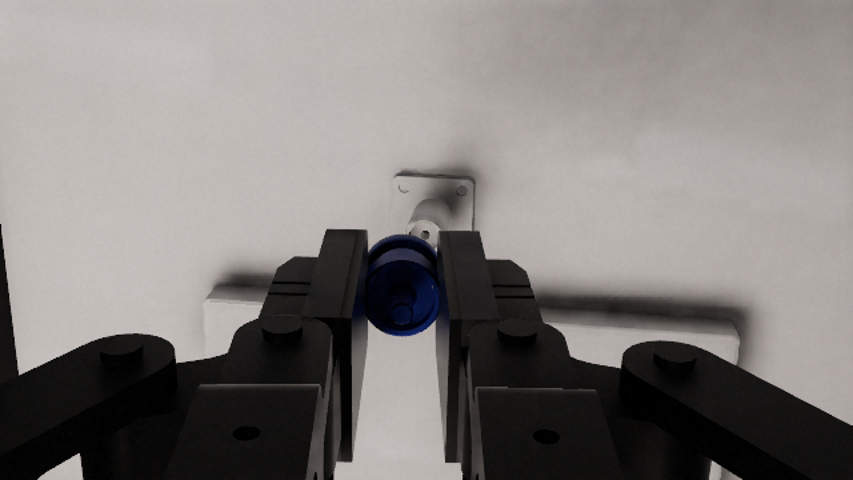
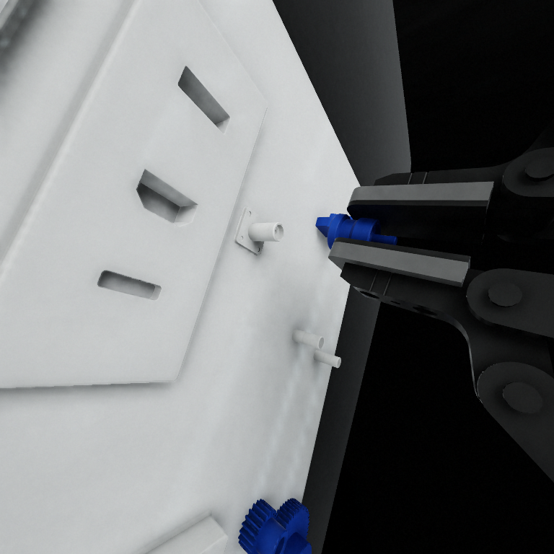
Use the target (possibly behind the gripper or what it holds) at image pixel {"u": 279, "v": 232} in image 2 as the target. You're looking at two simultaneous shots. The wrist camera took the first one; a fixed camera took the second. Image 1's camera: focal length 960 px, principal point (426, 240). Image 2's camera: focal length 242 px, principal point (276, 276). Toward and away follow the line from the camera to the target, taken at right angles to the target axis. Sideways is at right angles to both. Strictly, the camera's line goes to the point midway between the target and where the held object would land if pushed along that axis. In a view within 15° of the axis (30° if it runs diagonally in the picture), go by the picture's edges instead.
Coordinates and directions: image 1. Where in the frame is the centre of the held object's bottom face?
(402, 272)
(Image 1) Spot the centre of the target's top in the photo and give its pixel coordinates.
(423, 238)
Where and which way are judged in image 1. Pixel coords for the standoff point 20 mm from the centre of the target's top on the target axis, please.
(410, 272)
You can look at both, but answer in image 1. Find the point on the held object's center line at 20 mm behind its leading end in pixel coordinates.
(401, 310)
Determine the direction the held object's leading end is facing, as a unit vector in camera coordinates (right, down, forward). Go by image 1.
[-0.02, -0.27, 0.96]
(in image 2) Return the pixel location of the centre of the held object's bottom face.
(335, 232)
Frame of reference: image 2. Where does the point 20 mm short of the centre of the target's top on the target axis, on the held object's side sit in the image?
(320, 231)
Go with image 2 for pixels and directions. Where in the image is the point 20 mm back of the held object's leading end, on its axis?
(390, 241)
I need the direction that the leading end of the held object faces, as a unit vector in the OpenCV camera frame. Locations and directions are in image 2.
[-0.78, -0.25, 0.58]
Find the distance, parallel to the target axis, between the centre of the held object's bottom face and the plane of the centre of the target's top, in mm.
25.3 mm
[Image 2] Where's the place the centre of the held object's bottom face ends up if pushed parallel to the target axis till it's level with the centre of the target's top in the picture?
(282, 232)
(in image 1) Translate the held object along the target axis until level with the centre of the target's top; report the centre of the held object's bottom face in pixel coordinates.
(420, 228)
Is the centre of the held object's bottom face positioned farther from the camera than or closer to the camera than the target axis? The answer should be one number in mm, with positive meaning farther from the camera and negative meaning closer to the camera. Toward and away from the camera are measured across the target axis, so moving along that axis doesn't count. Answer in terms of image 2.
2.1
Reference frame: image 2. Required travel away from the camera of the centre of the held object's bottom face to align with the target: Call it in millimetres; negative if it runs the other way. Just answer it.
-2.1
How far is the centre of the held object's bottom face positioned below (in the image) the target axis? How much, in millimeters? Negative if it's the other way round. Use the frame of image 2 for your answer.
0.2
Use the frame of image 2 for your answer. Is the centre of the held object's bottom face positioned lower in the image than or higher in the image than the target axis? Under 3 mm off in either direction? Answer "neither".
neither
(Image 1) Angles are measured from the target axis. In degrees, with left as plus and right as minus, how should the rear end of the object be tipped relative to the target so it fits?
+6°
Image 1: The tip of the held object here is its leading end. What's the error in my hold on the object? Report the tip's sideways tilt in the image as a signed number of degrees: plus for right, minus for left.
-6°
